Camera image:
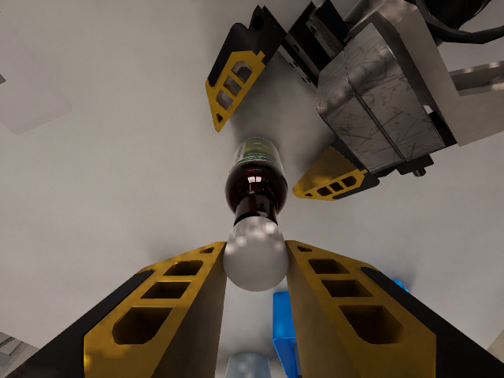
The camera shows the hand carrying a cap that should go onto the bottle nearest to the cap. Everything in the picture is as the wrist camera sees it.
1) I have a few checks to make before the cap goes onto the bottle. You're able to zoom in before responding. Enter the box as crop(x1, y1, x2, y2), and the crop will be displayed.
crop(210, 170, 320, 280)
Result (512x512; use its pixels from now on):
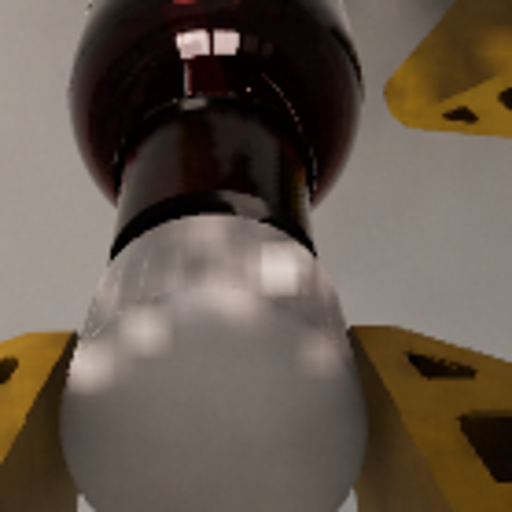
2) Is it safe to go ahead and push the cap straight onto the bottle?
No. Tilt the cap's tail end 19° away from the viewer, pivoting on its leading end. Move the cap 0.0027 m toward the viewer. Then guide it straight on.
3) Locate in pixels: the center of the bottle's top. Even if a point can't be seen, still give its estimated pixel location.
x=213, y=273
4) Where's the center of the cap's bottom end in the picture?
x=215, y=333
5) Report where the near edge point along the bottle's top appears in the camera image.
x=213, y=189
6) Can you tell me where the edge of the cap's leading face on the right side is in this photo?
x=344, y=336
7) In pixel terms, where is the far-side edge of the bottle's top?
x=212, y=346
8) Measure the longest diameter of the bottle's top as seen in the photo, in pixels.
210 px
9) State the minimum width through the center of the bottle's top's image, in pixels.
155 px
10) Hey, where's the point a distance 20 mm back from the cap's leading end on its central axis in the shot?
x=212, y=441
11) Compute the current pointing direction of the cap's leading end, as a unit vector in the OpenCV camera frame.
[0.04, -0.21, 0.98]
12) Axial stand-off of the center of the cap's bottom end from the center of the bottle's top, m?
0.0072 m
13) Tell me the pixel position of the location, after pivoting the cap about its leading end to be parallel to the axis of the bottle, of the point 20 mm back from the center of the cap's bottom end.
x=214, y=493
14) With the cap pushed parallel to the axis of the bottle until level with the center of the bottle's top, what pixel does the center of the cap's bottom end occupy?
x=215, y=289
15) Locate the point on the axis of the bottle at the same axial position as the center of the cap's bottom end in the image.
x=212, y=317
